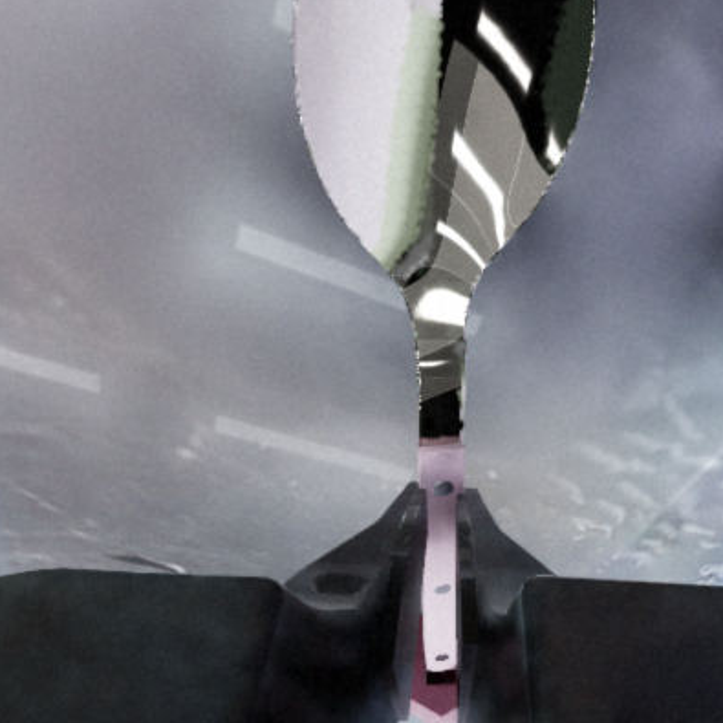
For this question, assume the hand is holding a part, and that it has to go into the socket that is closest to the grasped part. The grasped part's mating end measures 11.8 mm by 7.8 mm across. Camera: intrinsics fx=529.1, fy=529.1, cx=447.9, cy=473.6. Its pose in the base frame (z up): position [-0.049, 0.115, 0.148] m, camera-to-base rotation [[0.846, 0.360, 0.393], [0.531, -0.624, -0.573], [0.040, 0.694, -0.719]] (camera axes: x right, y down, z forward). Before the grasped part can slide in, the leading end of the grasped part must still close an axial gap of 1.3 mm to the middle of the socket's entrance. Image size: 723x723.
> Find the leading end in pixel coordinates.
[440, 662]
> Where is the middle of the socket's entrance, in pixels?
[440, 672]
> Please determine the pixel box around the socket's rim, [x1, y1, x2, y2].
[424, 660, 457, 684]
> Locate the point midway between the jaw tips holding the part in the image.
[439, 476]
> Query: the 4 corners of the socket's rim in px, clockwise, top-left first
[424, 661], [456, 660], [457, 683], [424, 684]
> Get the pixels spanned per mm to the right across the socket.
2.5
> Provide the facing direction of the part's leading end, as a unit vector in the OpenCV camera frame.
[-0.01, 0.71, 0.70]
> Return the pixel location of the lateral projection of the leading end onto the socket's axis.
[440, 671]
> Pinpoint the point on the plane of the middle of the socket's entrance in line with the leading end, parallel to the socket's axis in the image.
[440, 663]
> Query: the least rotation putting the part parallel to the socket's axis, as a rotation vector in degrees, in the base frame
[10, 6, 1]
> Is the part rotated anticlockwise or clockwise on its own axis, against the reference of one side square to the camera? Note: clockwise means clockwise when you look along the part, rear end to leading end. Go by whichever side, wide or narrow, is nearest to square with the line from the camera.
Anticlockwise
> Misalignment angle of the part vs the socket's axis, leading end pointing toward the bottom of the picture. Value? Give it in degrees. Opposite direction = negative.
11.9
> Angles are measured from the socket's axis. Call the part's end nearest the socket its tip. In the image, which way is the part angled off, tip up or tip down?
Tip down
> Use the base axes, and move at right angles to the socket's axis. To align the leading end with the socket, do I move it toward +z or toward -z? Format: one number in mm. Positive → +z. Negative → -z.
3.6
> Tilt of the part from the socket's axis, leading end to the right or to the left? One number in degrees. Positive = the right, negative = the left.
-0.5
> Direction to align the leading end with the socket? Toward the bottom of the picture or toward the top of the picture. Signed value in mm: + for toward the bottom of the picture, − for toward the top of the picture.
3.7
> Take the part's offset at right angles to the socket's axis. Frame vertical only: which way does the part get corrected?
Toward the bottom
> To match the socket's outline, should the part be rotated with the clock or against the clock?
with
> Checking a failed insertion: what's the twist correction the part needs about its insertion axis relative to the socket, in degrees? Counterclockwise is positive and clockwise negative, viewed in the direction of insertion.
-7.4°
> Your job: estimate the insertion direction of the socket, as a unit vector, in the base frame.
[0.52, -0.83, -0.21]
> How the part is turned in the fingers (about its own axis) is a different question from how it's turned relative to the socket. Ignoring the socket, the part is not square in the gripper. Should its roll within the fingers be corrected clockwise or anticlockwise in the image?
Clockwise
